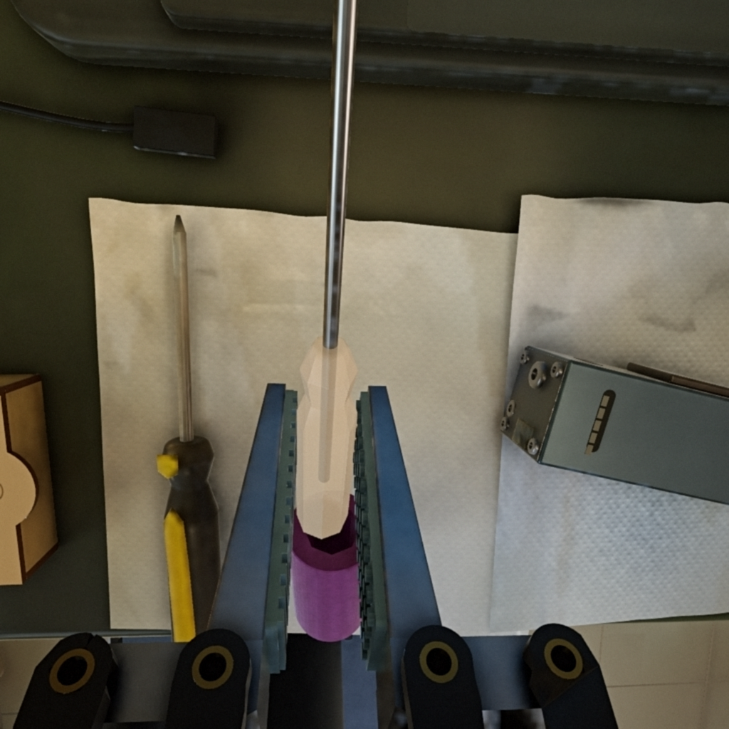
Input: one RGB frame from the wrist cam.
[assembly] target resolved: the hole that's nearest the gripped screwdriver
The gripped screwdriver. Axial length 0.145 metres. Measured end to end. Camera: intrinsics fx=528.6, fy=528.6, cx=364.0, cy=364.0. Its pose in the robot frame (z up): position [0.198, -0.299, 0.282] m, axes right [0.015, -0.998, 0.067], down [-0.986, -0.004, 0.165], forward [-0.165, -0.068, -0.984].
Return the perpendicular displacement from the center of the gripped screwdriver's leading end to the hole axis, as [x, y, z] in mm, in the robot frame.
[0.2, -3.2, -0.3]

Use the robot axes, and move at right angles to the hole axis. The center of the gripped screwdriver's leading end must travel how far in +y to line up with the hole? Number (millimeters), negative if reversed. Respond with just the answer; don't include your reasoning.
-3

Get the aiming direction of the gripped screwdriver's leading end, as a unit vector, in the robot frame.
[-0.82, 0.03, -0.57]

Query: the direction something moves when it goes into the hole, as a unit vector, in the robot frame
[-0.83, 0.00, -0.56]
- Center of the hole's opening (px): x=332, y=528
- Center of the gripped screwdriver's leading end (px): x=322, y=517
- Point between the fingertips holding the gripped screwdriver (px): x=326, y=425
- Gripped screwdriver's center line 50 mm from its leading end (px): x=327, y=415
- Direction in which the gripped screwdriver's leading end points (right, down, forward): [-0.08, 0.72, 0.69]
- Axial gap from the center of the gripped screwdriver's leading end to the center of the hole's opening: 7 mm
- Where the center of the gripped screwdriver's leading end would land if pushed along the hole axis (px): x=322, y=529
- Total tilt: 2 deg
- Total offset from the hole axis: 3 mm
